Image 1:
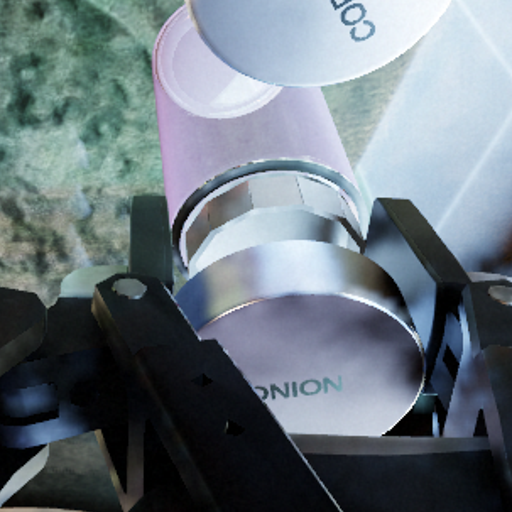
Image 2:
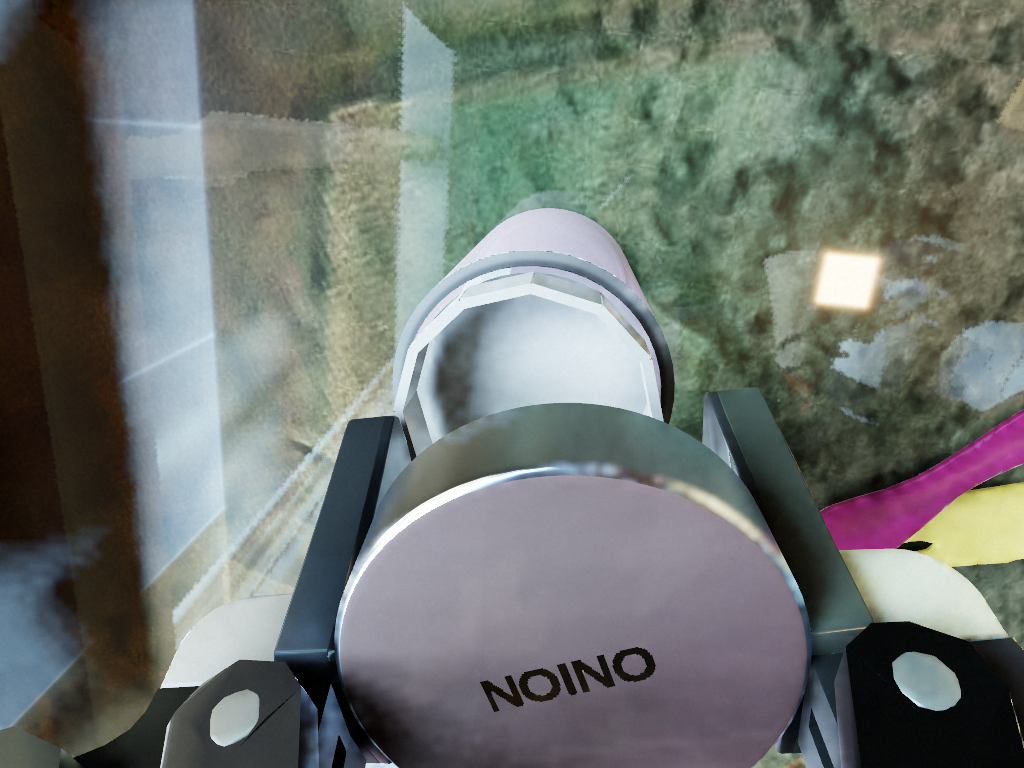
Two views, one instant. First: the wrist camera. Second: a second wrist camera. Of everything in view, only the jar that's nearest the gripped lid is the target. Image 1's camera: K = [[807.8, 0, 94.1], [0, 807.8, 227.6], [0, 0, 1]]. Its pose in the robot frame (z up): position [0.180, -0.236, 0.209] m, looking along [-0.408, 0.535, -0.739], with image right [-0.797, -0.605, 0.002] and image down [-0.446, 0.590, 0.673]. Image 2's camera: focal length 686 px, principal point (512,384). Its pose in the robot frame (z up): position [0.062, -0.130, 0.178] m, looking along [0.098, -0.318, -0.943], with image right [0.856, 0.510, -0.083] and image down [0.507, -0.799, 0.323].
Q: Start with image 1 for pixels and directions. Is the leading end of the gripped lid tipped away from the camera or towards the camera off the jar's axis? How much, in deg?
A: Away, 4.9°

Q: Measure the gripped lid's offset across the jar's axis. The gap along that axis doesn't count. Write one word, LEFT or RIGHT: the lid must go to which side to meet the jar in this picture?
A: RIGHT

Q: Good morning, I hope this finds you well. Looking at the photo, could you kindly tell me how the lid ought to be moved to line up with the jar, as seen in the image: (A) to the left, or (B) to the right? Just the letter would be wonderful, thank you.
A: B

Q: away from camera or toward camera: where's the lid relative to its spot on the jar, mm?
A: toward camera, 11 mm

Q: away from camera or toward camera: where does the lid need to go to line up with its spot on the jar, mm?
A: away from camera, 11 mm
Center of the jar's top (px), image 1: (276,271)
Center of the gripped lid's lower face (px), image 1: (281,334)
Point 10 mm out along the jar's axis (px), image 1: (284,306)
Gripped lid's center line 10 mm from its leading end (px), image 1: (290,376)
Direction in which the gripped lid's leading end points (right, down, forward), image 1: [0.02, -0.61, 0.79]
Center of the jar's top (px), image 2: (527,418)
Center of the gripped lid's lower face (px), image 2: (565,584)
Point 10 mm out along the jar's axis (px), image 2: (522,447)
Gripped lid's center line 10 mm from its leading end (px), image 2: (567,654)
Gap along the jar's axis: 25 mm
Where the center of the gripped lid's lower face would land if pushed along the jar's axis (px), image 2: (567,478)
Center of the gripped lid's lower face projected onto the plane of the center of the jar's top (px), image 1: (260,238)
